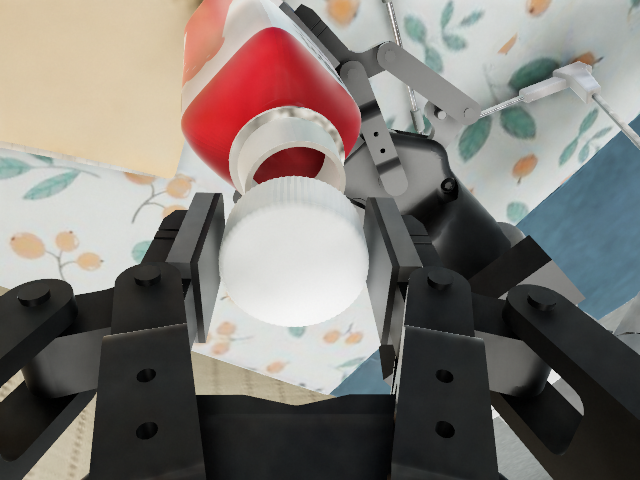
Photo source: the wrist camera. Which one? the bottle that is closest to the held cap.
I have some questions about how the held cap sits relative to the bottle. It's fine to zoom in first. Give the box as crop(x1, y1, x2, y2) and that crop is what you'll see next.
crop(170, 80, 420, 330)
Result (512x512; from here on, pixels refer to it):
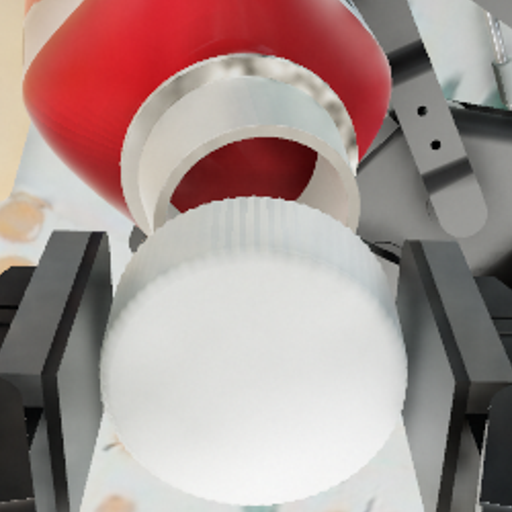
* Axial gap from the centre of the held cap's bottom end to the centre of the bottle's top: 19.5 mm
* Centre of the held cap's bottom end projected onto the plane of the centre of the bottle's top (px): [233, 251]
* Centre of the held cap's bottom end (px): [254, 326]
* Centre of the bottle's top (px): [259, 222]
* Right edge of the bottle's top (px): [360, 190]
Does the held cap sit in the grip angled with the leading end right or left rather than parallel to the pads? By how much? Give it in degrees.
0°
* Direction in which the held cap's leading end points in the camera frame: [-0.04, -0.51, 0.86]
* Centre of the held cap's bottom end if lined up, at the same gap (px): [284, 295]
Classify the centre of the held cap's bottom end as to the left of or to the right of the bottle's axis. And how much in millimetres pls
5.3 mm left
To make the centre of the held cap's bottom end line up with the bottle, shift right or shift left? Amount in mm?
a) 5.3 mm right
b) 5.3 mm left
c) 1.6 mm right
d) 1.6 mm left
a
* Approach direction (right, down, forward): [-0.22, -0.61, 0.76]
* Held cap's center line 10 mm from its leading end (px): [254, 363]
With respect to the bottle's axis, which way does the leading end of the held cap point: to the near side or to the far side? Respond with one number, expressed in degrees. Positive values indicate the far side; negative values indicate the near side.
10
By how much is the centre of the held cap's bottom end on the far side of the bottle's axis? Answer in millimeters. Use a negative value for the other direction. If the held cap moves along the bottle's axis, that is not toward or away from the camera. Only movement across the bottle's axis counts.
3.9
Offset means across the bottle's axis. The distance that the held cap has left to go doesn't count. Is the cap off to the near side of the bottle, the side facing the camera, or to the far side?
far
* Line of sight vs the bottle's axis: 34°
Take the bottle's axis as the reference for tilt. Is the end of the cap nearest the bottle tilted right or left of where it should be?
right
